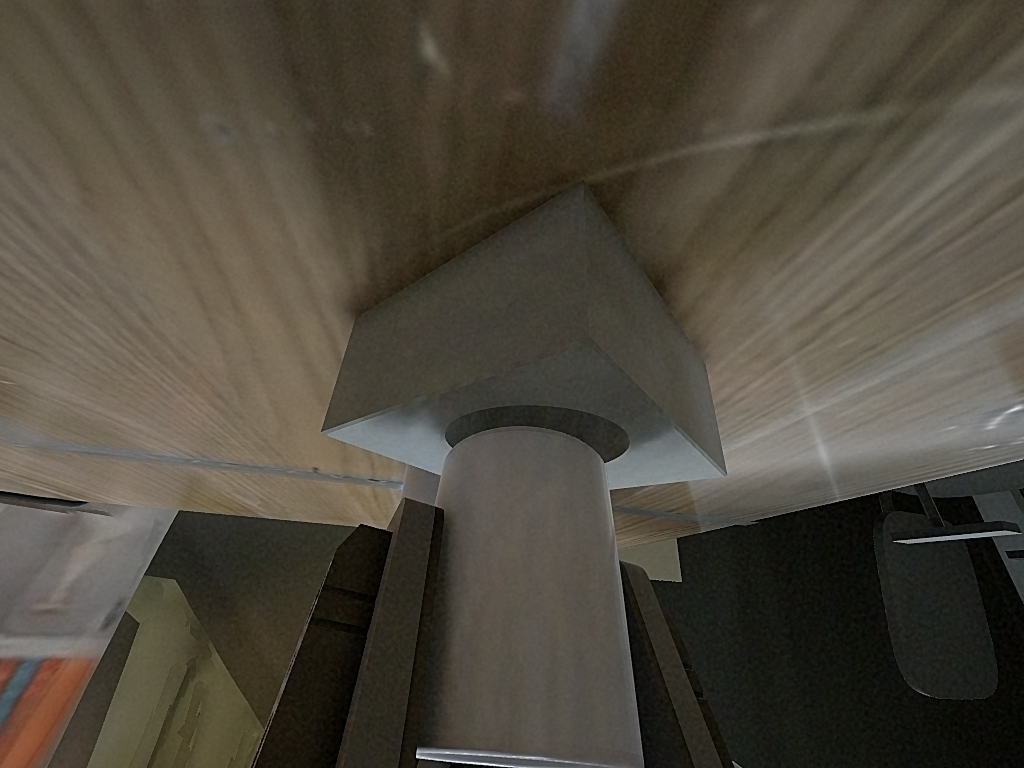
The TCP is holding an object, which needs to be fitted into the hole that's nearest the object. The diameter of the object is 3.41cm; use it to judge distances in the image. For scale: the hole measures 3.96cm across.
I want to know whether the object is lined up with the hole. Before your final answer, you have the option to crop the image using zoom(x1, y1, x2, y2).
zoom(180, 178, 770, 768)
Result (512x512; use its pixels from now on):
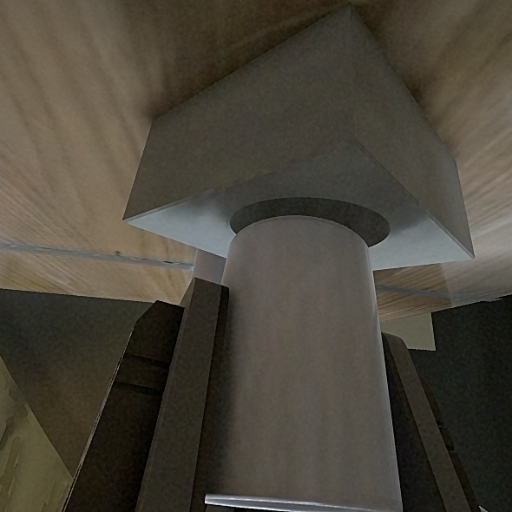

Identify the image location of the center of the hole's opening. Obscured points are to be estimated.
(308,231)

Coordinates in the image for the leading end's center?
(298,258)

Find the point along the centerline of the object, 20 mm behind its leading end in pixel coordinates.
(295,345)

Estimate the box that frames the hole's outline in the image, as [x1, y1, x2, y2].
[229, 197, 389, 254]

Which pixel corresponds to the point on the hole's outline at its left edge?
(230,227)

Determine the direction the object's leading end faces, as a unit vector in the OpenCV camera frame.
[0.06, -0.71, 0.70]

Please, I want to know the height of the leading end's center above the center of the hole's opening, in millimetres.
7.2

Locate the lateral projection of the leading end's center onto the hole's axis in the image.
(307,259)

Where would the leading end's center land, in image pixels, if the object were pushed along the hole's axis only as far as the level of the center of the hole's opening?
(300,230)

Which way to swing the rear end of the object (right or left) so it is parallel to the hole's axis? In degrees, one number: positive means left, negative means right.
1

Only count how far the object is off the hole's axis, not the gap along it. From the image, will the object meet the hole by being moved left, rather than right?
No

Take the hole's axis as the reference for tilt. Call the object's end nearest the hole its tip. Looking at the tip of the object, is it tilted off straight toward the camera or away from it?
Away

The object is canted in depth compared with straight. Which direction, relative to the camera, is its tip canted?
Away from the camera
